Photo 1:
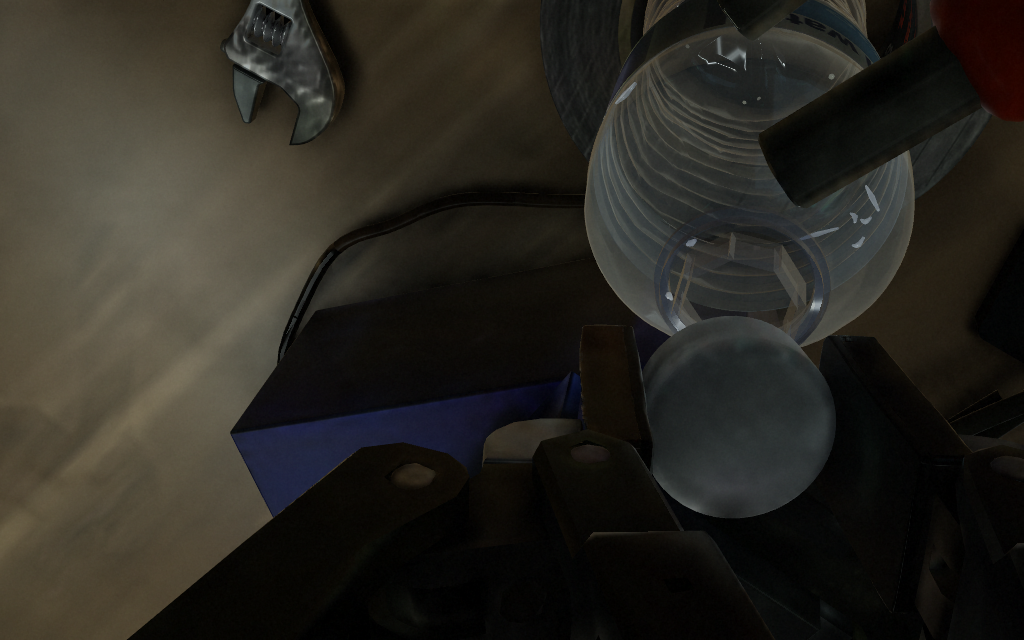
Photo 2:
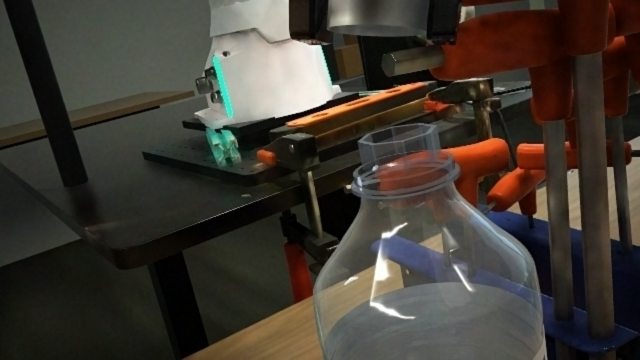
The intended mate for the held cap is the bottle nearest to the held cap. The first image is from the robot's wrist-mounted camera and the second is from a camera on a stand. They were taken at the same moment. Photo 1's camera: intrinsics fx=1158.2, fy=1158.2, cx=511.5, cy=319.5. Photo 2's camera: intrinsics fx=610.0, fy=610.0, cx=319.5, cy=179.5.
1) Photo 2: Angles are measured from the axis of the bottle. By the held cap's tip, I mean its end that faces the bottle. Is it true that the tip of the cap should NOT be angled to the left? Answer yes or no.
yes
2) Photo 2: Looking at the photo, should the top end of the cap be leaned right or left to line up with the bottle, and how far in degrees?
Left, 13°
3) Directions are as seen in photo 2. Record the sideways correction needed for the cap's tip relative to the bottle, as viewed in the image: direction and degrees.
Right, 13°
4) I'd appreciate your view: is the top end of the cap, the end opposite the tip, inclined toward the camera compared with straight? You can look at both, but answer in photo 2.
No
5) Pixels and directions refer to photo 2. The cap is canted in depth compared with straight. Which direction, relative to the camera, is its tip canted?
Toward the camera
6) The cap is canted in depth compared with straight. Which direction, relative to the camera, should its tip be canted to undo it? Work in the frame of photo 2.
Away from the camera
